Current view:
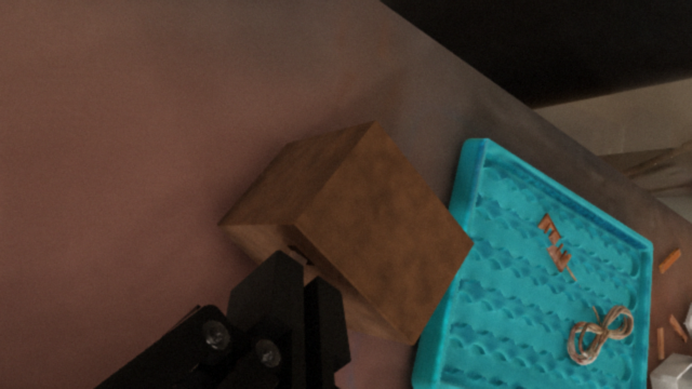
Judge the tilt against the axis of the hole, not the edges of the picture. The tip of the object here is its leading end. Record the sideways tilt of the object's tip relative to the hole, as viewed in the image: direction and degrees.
Left, 7.6°
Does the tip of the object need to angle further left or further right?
Further right
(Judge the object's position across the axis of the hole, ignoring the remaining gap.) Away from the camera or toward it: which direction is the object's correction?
Away from the camera.
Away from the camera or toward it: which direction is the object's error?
Toward the camera.
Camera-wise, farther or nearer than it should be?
Nearer
